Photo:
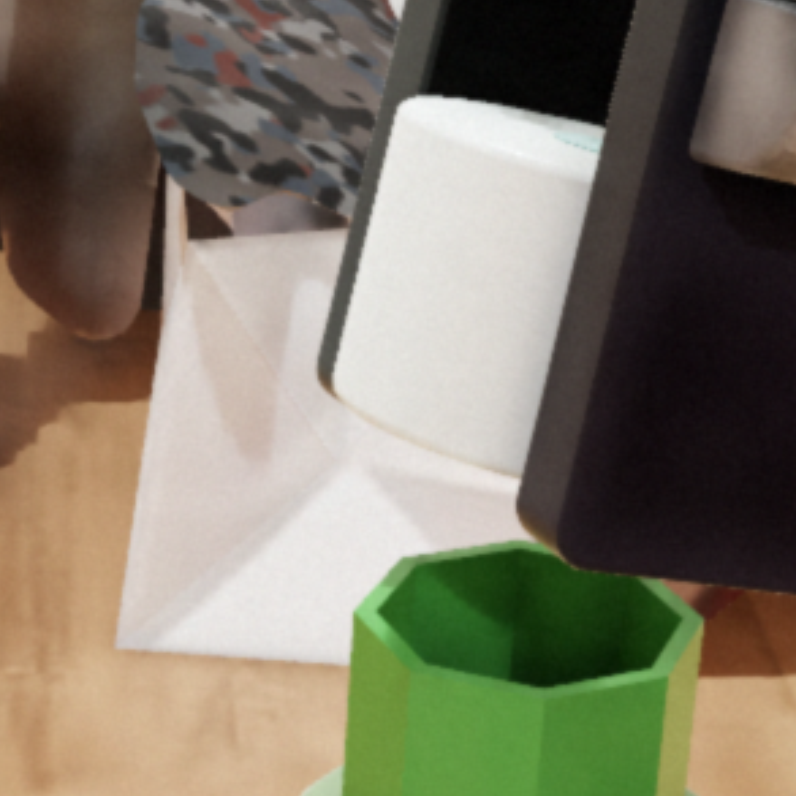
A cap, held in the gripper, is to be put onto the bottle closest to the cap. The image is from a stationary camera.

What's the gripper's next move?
Tilt the cap's back end 9° to the left and 11° nearer to the camera, pivoting on its leading end. Then guide it straight on.
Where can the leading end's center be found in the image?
x=544, y=439
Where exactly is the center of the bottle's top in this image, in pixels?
x=531, y=614
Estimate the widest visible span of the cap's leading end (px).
436
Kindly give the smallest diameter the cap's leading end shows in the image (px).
90
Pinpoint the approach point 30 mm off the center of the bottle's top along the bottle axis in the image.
x=565, y=214
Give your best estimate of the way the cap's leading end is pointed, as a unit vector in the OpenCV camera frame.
[-0.26, 0.96, 0.14]
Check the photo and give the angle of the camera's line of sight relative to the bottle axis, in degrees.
63
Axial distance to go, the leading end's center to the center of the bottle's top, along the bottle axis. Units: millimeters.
13.8 mm
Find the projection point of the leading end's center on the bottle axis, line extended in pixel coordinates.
x=546, y=436
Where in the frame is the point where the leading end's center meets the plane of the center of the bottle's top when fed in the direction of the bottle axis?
x=528, y=618
